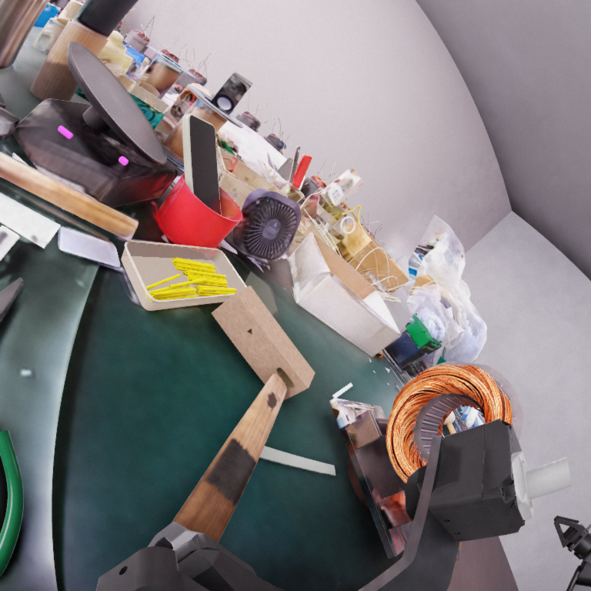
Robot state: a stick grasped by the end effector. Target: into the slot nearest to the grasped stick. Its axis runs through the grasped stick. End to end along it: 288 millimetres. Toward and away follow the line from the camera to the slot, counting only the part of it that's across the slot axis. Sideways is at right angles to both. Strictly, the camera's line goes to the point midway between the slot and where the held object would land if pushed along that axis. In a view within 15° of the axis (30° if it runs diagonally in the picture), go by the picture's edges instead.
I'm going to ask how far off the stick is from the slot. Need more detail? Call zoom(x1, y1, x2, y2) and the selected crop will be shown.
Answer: zoom(250, 330, 350, 430)
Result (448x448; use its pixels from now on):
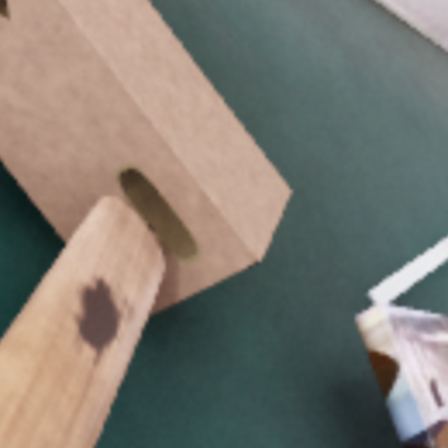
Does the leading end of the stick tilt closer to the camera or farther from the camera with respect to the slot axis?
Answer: Farther
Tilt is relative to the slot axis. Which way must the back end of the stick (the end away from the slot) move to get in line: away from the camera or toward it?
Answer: Away from the camera
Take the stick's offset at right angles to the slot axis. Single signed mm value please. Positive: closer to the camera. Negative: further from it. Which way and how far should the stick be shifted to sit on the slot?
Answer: 2.1
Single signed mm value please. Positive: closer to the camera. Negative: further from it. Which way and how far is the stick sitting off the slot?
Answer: -2.1
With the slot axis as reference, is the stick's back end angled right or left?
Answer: Right
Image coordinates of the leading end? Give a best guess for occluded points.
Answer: [139, 222]
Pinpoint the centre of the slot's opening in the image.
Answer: [158, 214]
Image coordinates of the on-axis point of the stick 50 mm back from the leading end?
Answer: [71, 347]
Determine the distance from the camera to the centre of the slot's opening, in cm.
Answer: 29.8 cm
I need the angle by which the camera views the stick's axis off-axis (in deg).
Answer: 33 degrees
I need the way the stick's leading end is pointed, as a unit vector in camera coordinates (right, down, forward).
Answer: [0.21, -0.22, 0.95]
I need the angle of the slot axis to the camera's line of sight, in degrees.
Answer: 35 degrees
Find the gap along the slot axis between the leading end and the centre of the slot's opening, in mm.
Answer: 3.6 mm
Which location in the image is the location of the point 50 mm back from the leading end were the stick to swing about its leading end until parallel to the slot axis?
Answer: [58, 349]
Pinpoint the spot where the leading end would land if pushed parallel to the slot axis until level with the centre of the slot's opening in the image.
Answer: [144, 214]
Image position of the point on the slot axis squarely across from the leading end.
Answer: [153, 221]
